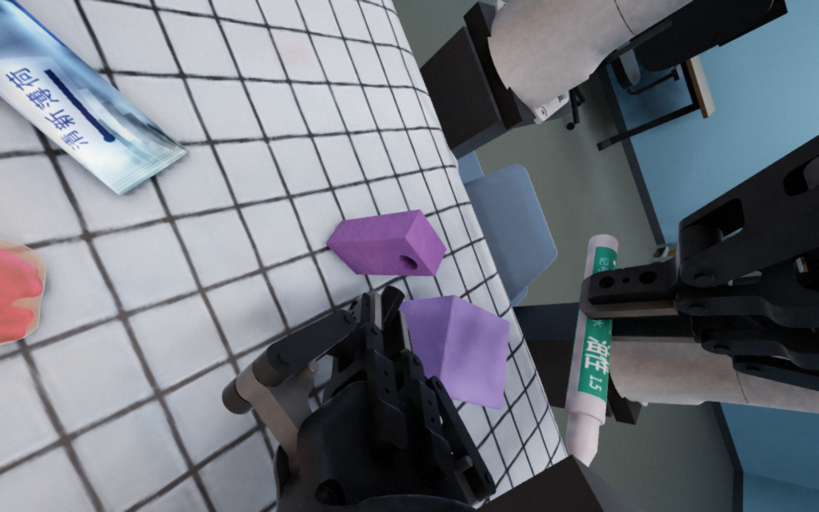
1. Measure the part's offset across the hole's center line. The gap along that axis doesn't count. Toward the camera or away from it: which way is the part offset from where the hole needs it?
Away
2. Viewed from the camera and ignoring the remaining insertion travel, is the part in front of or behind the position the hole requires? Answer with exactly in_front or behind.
behind
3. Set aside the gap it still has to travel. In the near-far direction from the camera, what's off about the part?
It's too far from the camera.
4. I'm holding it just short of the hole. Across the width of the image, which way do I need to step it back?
To the left.
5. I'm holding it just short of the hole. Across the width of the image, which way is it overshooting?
To the right.
